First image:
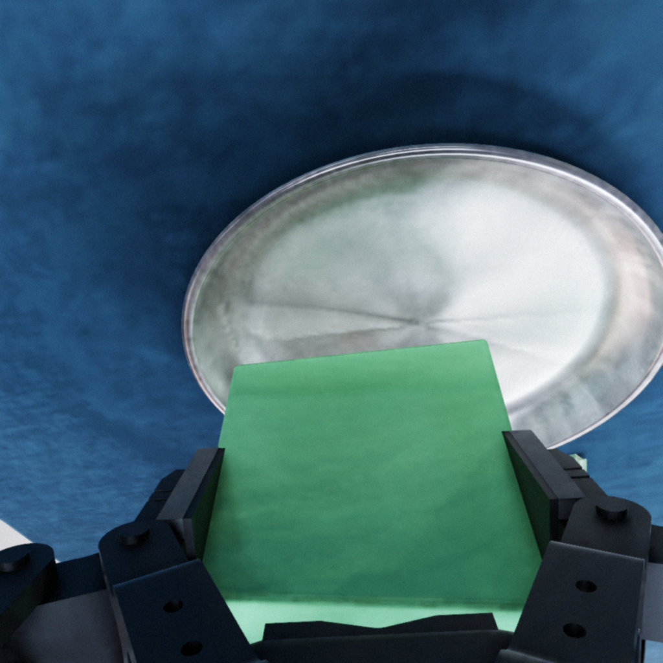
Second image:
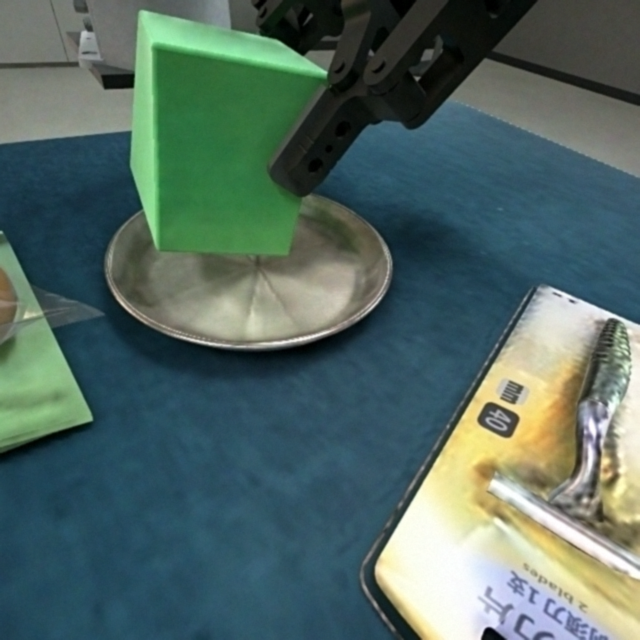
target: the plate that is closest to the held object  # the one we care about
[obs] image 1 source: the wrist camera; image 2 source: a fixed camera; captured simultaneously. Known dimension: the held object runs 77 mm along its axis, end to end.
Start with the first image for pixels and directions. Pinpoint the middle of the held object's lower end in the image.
(365, 431)
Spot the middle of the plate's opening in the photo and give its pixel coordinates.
(421, 357)
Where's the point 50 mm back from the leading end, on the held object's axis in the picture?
(382, 574)
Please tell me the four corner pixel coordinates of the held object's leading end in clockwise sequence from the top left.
(230, 362), (486, 337), (479, 489), (263, 509)
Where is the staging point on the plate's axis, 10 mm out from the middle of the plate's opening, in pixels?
(424, 384)
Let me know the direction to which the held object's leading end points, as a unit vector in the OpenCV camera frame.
[-0.04, -0.55, 0.84]
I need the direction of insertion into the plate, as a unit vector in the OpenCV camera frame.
[0.01, -0.74, 0.67]
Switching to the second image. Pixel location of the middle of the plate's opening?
(256, 245)
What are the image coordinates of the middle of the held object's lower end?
(207, 211)
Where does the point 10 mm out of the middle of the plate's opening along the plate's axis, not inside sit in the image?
(255, 228)
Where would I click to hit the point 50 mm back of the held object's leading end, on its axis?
(228, 105)
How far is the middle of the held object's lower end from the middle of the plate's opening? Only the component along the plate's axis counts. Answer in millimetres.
12.4 mm
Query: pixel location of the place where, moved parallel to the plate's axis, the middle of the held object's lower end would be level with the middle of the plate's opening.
(210, 232)
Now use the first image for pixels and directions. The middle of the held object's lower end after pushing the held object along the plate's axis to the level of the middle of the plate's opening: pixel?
(364, 397)
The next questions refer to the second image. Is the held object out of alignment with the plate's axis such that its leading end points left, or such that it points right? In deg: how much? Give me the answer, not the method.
left, 14.9°
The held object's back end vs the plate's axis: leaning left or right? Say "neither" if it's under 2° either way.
right
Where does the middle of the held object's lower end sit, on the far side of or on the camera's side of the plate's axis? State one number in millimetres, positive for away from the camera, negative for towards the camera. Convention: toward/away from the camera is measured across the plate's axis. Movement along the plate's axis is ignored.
12.2
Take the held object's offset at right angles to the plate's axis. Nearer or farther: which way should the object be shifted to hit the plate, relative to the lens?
Nearer
